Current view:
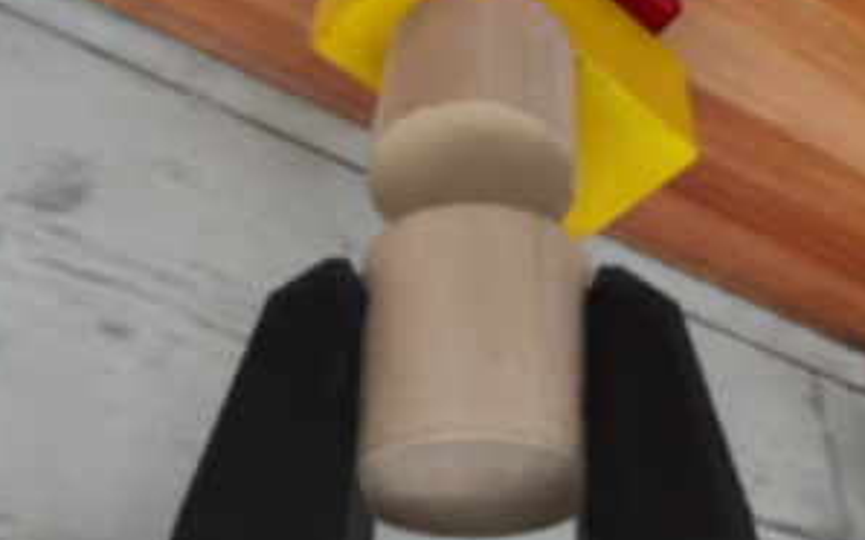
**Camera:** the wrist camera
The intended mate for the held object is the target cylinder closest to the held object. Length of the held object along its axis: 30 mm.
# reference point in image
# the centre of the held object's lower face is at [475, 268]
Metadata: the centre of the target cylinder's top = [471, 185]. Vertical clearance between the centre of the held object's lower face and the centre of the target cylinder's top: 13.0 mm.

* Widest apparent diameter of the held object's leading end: 228 px
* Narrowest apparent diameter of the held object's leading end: 125 px
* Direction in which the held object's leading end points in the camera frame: [-0.01, -0.80, 0.61]
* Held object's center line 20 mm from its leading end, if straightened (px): [467, 393]
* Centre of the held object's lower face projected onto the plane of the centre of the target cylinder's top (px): [480, 200]

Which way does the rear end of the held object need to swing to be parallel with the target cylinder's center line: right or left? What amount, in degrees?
Left, 2°

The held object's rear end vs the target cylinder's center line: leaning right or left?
Right

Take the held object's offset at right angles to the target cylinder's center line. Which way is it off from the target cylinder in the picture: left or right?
Right

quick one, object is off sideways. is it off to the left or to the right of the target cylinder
to the right

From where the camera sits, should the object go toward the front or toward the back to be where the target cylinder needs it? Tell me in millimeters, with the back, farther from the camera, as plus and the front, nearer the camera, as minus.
-2.6 mm

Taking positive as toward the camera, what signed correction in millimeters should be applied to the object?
+2.6 mm

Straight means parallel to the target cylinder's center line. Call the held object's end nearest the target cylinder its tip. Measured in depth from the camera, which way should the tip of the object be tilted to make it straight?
Away from the camera

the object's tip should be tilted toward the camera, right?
no
